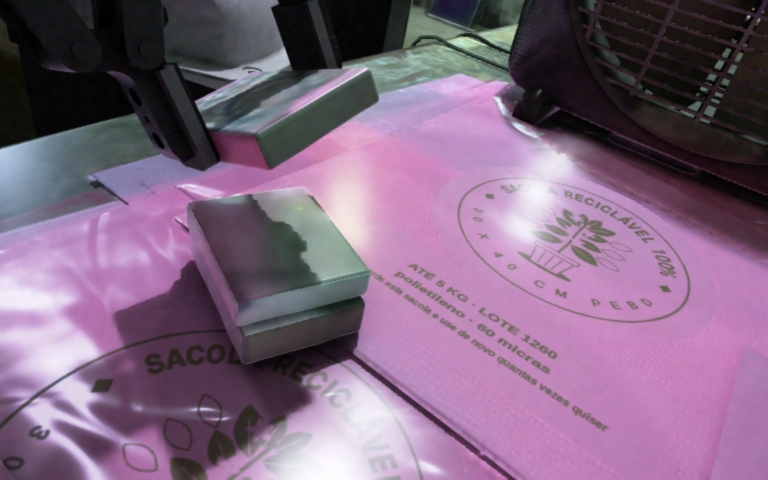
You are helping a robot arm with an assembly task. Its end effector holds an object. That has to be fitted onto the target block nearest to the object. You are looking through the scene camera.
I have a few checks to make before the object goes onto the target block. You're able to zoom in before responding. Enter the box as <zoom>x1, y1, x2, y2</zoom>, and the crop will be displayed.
<zoom>90, 10, 460, 380</zoom>
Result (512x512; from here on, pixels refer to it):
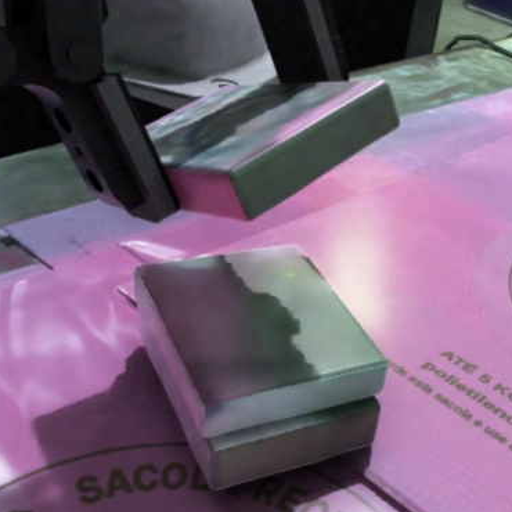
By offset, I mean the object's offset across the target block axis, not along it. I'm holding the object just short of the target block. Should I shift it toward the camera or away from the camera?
I should shift it toward the camera.
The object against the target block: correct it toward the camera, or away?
toward the camera
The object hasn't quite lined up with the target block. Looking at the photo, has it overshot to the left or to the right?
It has overshot to the left.
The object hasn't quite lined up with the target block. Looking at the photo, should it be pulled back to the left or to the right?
It should be pulled back to the right.
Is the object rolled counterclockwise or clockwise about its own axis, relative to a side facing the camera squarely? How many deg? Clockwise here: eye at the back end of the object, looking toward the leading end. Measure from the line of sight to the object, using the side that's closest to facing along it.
Counterclockwise, 29°
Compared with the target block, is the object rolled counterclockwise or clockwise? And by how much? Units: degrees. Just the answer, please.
Counterclockwise, 16°
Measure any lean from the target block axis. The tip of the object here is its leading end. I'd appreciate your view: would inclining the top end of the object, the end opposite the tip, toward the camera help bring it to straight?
Yes
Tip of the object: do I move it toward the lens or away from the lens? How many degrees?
Away from the lens, 8°
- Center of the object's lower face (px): (245, 165)
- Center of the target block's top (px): (258, 310)
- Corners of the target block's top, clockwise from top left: (131, 263), (298, 241), (393, 361), (203, 406)
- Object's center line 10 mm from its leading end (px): (231, 132)
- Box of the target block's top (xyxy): [131, 241, 393, 406]
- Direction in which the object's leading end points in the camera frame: [0.28, 0.81, 0.51]
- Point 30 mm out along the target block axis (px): (266, 230)
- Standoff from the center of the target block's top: 46.9 mm
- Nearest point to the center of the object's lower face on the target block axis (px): (270, 180)
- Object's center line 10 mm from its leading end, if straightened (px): (247, 133)
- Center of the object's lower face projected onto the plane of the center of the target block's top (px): (236, 295)
